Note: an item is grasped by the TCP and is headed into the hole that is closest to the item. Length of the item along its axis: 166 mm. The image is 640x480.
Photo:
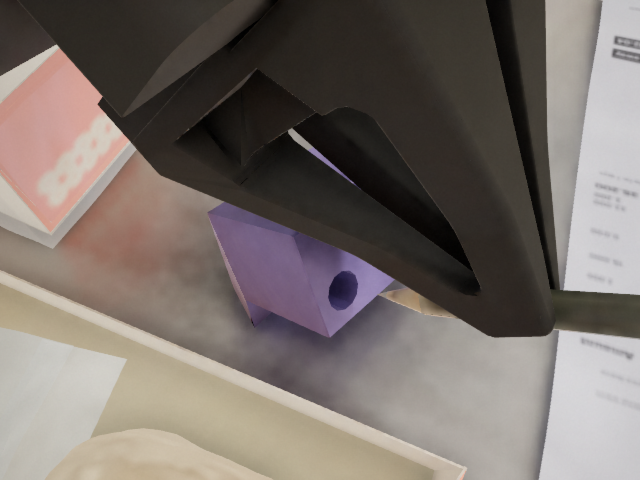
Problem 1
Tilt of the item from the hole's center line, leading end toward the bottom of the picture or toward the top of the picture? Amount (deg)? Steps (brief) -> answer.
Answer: Leading end at [376, 294]
50 mm back along its center line: [579, 312]
If it were straight, that would be at [574, 361]
The difference has a component of 47.4 px toward the top of the picture
At about 5.35 px/mm, that's 47.4 / 5.35 = 8.9 mm
Its tail end leans asin(8.9 / 50) = 10° that way, so its leading end points toward the bottom of the picture
So: 10° down

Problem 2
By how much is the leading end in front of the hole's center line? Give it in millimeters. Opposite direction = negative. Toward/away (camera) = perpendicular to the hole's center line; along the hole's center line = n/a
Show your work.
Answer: Leading end at [376, 294], hole at [343, 290]
Gap along the axis ≈ 6.0 mm
Pushed straight in, it lands at [359, 288]
Its miss has a component of 14.5 px away from the viewer
Scale that way ≈ 2.58 px/mm
Offset = 14.5 / 2.58 = 5.6 mm
So: -5.6

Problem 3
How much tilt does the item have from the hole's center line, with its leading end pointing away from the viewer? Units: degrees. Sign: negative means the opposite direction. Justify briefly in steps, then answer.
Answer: If it were straight, the item would be seen about 51° from end-on
It's seen about 49° from end-on
Its tail end leans 51 - 49 = 2° toward the viewer, so its leading end points away from the viewer
So: 2

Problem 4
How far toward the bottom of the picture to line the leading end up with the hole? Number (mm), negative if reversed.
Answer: 1.8

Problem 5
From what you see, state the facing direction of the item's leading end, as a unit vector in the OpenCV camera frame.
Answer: [-0.68, 0.01, 0.73]

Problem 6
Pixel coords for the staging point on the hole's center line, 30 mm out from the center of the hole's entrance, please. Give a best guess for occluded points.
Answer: [441, 324]

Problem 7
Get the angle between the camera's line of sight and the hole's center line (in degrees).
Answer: 48
